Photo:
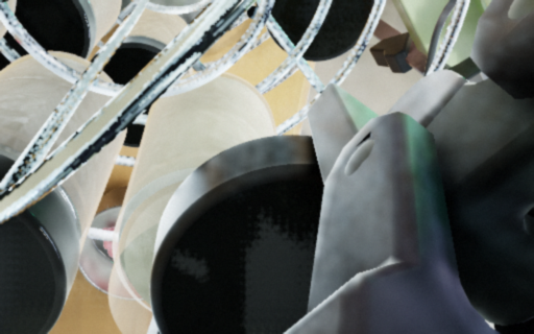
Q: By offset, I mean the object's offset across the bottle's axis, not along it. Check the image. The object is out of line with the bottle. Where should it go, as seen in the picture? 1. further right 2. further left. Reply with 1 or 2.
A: 2
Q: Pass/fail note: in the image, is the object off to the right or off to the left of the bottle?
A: Off to the right
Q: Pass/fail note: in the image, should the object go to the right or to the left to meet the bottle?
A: To the left
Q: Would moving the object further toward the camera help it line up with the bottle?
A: No
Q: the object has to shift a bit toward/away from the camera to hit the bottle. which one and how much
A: away, 15 mm
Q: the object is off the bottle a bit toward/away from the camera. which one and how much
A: toward, 15 mm
